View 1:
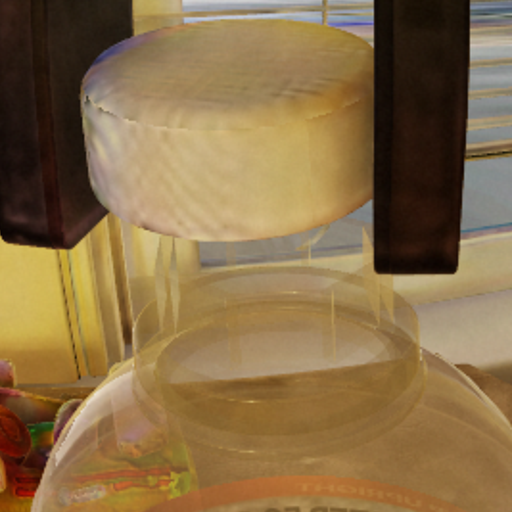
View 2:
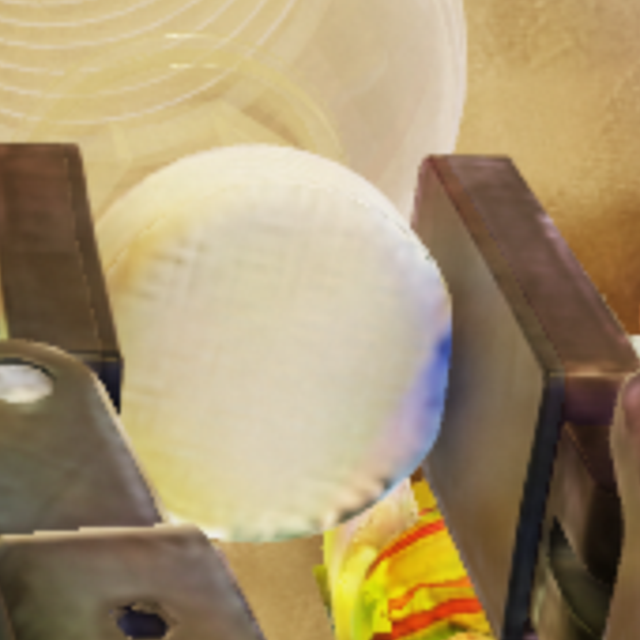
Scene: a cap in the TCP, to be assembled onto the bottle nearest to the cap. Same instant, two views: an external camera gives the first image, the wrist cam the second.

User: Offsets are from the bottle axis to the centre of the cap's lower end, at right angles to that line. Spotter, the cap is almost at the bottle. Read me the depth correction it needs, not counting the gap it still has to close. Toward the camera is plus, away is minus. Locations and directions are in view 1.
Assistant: +1.5 mm
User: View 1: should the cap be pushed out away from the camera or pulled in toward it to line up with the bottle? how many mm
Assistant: pulled in toward the camera, 1.5 mm
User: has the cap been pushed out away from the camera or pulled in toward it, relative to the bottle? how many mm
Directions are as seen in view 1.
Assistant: pushed out away from the camera, 1.5 mm
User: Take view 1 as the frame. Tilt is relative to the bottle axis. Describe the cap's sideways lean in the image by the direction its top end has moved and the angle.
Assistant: Left, 2°
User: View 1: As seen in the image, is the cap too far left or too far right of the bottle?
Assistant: Too far left
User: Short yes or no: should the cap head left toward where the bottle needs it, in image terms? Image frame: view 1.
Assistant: No
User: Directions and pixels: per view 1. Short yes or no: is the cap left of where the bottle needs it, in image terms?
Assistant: Yes
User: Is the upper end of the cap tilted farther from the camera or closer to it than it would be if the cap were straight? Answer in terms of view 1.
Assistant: closer
